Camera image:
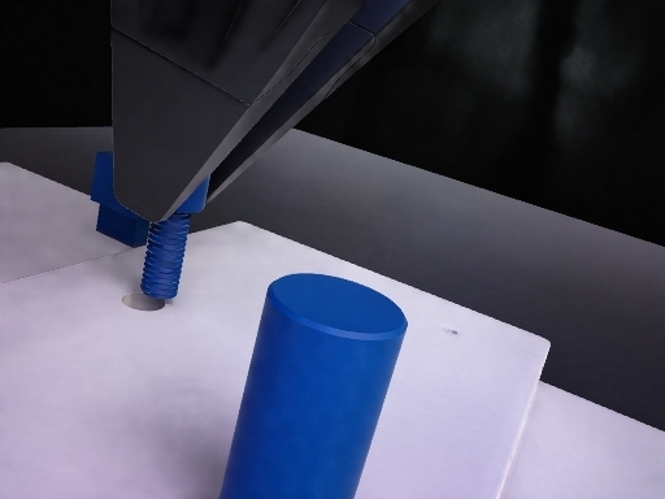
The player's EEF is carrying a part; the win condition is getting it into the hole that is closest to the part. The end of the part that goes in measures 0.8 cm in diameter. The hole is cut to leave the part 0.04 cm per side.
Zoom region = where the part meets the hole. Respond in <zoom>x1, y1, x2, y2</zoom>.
<zoom>100, 190, 250, 340</zoom>
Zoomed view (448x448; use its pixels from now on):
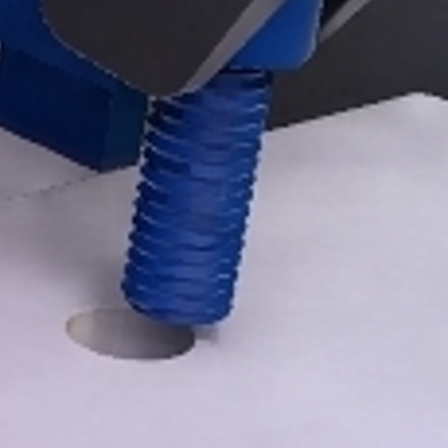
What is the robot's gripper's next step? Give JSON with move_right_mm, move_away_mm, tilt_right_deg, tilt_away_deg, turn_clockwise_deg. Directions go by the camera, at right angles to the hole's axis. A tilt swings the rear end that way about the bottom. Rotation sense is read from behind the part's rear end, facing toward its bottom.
{"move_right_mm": -2.8, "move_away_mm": -0.7, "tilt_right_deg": 0, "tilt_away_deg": 1, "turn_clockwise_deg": 0}
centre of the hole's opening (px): (130, 331)
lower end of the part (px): (176, 301)
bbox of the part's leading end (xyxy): [119, 277, 232, 325]
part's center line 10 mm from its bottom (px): (197, 176)
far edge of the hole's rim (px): (135, 306)
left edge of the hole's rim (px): (66, 322)
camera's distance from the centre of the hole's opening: 14.7 cm
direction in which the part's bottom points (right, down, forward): [-0.24, 0.92, 0.31]
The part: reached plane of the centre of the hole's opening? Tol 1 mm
no
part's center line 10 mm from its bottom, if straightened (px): (198, 176)
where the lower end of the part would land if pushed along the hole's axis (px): (170, 333)
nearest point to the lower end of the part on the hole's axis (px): (136, 299)
